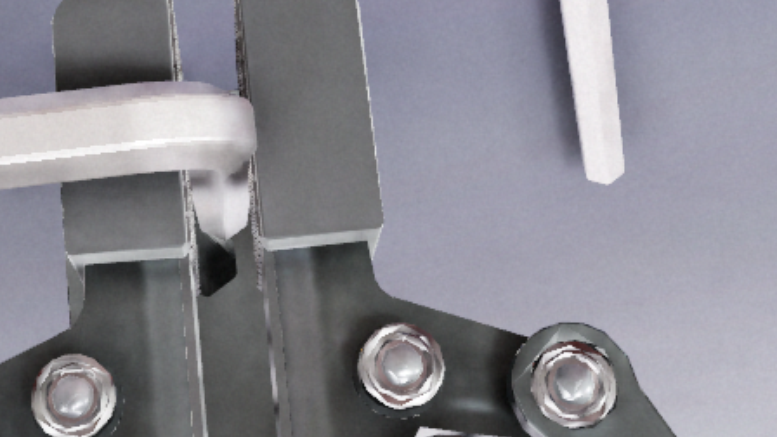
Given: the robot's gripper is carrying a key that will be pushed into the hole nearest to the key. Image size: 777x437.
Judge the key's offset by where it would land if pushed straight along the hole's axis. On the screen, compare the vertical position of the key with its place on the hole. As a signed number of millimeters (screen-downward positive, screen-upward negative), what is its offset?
-5 mm
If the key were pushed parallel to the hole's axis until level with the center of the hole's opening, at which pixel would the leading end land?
(223, 216)
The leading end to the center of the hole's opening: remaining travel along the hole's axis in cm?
0.1 cm
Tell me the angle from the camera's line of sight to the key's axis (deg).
5
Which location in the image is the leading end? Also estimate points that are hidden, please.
(222, 214)
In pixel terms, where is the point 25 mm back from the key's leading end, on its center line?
(220, 190)
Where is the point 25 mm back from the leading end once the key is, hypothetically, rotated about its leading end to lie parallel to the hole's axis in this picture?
(163, 154)
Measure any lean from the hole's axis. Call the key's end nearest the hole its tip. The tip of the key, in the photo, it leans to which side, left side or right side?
left
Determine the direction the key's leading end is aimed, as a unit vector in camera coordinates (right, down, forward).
[0.01, 0.19, 0.98]
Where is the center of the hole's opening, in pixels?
(204, 262)
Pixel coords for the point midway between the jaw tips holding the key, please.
(204, 12)
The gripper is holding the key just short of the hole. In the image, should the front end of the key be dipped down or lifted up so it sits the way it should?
down
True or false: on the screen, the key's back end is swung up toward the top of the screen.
False
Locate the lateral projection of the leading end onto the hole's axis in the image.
(202, 260)
